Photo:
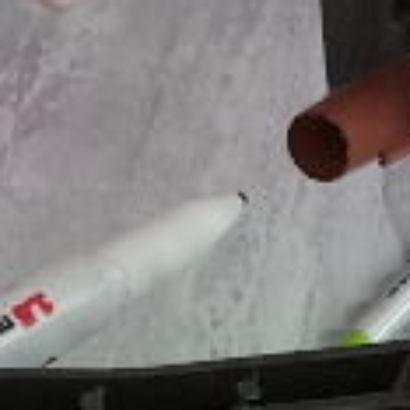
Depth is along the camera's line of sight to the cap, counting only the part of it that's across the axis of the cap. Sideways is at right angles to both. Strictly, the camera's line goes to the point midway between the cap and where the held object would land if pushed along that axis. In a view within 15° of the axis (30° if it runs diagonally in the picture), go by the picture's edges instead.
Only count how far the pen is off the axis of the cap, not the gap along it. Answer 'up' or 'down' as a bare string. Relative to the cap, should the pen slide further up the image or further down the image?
up
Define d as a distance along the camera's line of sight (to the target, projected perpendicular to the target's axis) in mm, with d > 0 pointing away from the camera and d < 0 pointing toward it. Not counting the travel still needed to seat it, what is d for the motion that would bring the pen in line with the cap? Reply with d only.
-10
